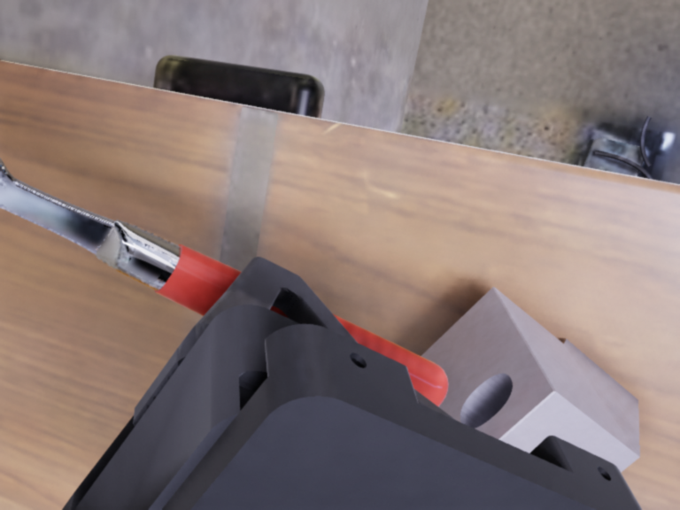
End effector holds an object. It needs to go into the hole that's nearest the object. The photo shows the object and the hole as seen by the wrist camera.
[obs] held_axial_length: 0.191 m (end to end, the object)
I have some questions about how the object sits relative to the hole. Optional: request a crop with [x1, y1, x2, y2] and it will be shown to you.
[370, 330, 550, 510]
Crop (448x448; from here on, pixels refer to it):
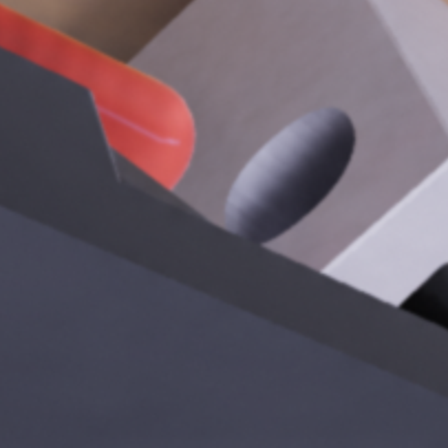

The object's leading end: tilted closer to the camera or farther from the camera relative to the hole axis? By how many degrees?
4° farther

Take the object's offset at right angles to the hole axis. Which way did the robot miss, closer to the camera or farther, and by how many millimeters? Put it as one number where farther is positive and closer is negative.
+3 mm

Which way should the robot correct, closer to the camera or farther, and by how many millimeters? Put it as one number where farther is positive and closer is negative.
-3 mm

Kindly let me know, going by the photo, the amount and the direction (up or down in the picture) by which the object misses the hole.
Down, 7 mm

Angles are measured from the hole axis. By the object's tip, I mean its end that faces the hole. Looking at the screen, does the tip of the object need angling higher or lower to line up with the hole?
Lower

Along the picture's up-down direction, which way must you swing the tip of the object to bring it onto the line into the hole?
Downward

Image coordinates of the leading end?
(167, 168)

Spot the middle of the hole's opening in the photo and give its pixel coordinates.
(288, 176)

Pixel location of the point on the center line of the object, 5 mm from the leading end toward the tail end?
(135, 153)

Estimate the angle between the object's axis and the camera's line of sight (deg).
54

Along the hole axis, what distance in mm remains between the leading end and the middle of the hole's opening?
12 mm

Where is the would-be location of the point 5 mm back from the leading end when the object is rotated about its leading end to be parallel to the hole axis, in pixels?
(137, 147)

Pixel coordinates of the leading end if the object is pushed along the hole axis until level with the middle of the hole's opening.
(239, 220)
